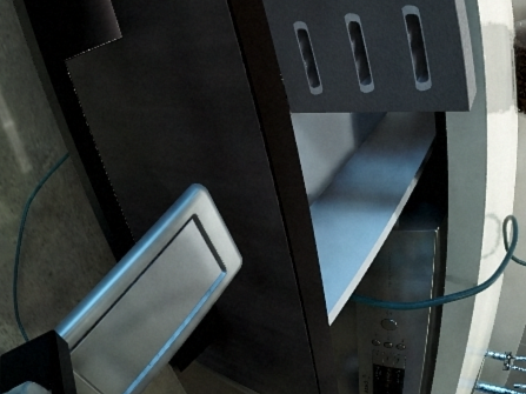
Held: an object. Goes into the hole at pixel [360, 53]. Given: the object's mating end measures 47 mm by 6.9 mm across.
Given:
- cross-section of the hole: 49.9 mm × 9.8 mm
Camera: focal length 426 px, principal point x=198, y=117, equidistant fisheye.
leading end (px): x=222, y=222
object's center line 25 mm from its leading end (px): x=186, y=266
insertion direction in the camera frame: [0.65, -0.42, 0.63]
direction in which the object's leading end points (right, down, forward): [0.58, -0.55, 0.61]
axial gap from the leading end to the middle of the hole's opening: 188.3 mm
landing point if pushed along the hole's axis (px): x=382, y=68
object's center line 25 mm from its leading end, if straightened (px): x=180, y=259

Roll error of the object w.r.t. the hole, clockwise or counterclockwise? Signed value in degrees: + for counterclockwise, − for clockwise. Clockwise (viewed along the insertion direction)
0

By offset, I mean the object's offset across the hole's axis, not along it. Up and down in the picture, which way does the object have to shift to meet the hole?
Up

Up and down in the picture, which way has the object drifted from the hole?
Down

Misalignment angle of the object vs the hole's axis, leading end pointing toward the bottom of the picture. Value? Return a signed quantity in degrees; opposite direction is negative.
-7

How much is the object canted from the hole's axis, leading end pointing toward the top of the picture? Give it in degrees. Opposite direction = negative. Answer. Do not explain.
7
